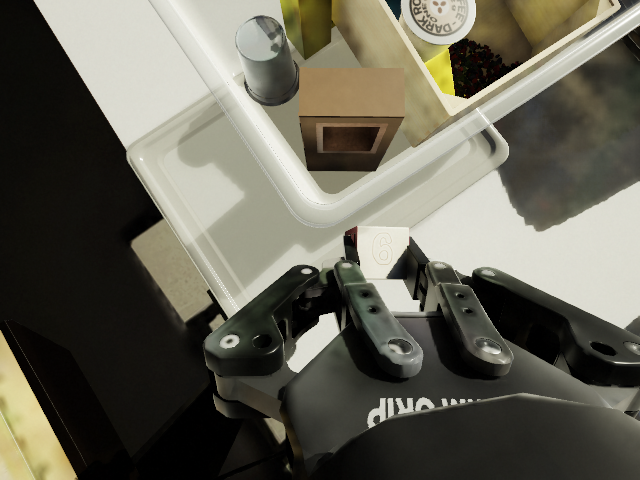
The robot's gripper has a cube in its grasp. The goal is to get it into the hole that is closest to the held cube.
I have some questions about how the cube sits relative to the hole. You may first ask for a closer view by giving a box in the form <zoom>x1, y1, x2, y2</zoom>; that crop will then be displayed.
<zoom>200, 70, 460, 330</zoom>
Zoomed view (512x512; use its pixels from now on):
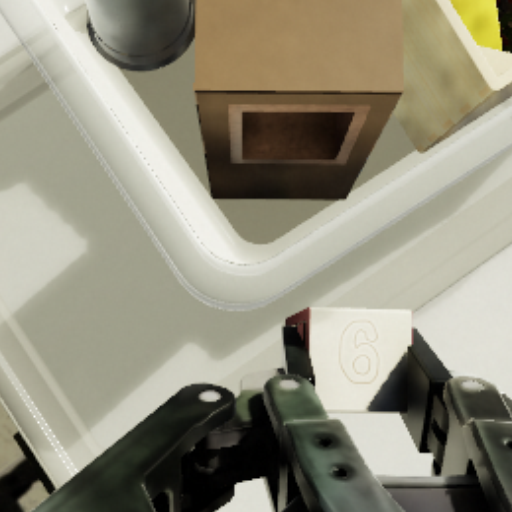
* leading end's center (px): (343, 314)
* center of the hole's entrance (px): (293, 137)
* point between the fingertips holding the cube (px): (344, 357)
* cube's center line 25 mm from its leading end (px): (343, 395)
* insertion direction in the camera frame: [0.02, -0.99, 0.10]
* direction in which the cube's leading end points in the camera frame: [0.02, -1.00, 0.09]
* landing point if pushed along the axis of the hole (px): (343, 132)
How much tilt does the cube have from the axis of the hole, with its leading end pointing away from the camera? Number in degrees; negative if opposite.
-1
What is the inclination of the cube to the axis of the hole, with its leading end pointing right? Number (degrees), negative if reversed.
0
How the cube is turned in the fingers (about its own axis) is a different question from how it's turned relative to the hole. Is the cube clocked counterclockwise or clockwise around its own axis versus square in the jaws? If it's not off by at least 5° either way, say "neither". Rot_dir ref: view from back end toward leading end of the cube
clockwise
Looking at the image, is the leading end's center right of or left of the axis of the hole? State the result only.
right
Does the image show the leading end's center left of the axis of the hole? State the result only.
no
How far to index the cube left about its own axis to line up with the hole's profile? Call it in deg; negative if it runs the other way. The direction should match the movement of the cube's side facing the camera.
9
